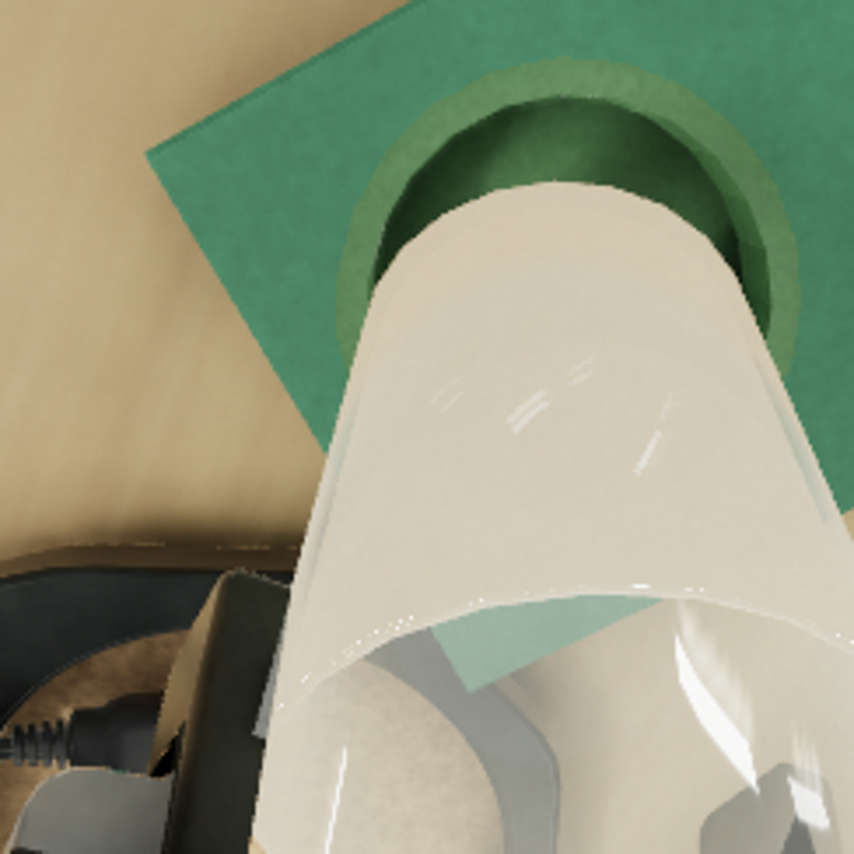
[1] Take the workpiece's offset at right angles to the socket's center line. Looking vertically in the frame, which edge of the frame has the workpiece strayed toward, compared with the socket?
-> The bottom edge

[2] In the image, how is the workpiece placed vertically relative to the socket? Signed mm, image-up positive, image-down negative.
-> -5 mm

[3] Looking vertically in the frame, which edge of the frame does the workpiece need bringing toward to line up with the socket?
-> The top edge

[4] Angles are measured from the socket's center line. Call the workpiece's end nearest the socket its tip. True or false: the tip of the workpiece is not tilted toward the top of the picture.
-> False

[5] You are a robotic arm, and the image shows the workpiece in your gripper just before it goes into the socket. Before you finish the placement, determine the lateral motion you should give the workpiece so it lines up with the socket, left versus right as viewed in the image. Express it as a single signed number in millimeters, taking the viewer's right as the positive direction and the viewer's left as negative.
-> +4 mm

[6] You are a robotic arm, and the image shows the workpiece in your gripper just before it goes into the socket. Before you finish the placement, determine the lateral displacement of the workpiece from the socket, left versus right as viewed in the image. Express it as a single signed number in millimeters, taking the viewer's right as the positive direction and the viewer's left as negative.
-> -4 mm

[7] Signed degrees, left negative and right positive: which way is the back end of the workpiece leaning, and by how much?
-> -3°

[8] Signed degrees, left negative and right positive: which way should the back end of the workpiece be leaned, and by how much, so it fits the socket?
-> +3°
